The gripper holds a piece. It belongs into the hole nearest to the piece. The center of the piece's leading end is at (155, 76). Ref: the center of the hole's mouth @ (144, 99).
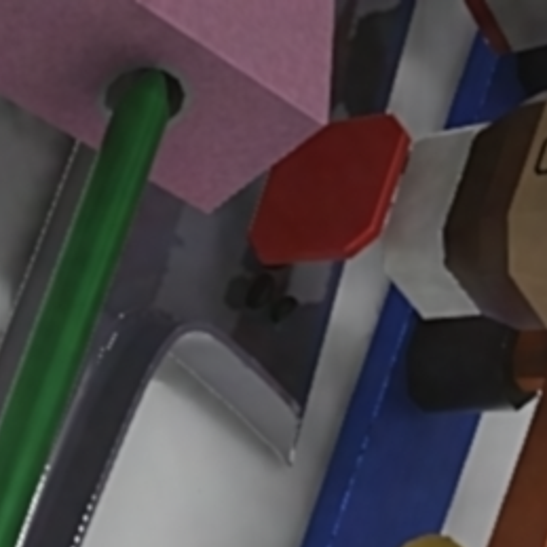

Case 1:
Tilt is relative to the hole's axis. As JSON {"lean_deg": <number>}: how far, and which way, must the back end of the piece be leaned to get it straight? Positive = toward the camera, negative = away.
{"lean_deg": -4}
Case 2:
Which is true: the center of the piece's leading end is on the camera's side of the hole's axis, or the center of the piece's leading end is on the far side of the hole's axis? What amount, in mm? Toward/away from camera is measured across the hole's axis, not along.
8 mm to the camera's side
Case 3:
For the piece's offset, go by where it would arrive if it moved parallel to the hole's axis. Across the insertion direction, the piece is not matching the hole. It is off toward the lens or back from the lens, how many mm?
Toward the lens, 8 mm.
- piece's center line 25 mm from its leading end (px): (110, 199)
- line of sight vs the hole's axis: 48°
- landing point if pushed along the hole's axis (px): (156, 59)
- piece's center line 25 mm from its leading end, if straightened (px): (143, 210)
